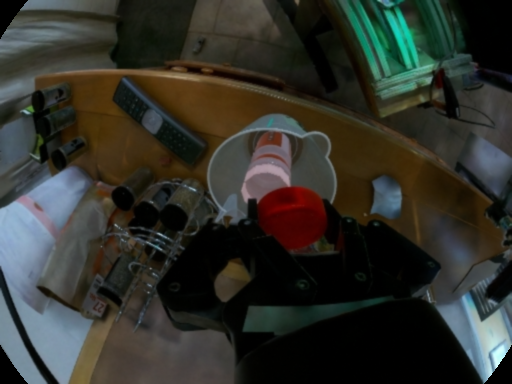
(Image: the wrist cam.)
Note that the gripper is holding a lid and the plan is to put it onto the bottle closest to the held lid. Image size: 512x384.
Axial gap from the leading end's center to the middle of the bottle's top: 36.7 mm
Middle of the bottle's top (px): (265, 193)
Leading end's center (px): (289, 211)
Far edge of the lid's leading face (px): (286, 232)
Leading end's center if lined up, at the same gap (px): (261, 218)
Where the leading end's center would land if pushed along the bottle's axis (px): (289, 187)
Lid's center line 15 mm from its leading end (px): (291, 226)
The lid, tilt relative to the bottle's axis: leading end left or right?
Left
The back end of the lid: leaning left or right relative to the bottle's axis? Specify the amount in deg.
Right, 6°
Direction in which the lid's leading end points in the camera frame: [0.01, -0.68, 0.73]
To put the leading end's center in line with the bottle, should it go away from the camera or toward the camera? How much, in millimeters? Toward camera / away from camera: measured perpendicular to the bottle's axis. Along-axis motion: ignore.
Away, 9.0 mm
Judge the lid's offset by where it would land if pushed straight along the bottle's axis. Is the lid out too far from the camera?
No
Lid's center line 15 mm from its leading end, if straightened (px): (289, 224)
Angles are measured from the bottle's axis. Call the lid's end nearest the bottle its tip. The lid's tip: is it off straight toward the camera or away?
Toward, by 9°.
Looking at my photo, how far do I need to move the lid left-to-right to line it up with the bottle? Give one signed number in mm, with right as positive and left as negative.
-22.0 mm
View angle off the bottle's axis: 35°
